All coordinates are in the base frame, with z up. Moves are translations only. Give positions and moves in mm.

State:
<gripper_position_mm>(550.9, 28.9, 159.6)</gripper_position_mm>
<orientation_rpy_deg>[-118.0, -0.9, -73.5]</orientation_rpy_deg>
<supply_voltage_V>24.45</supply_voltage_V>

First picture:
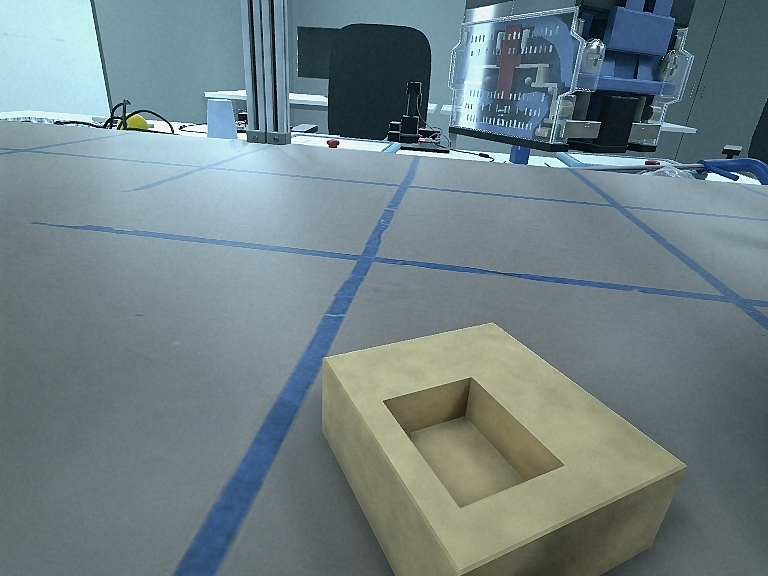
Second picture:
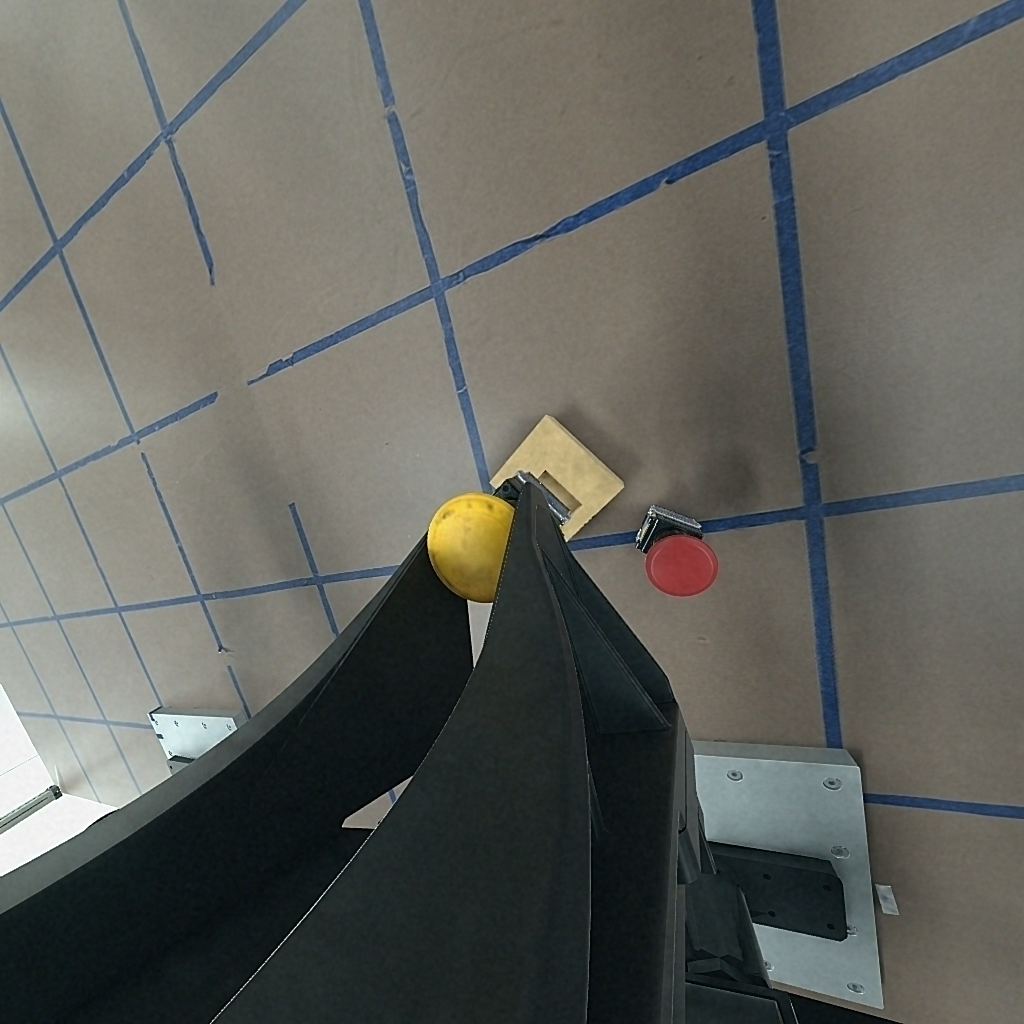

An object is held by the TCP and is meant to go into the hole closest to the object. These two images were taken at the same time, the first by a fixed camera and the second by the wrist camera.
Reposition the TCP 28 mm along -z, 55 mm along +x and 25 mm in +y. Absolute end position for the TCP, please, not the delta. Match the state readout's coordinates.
(605.9, 53.9, 131.6)
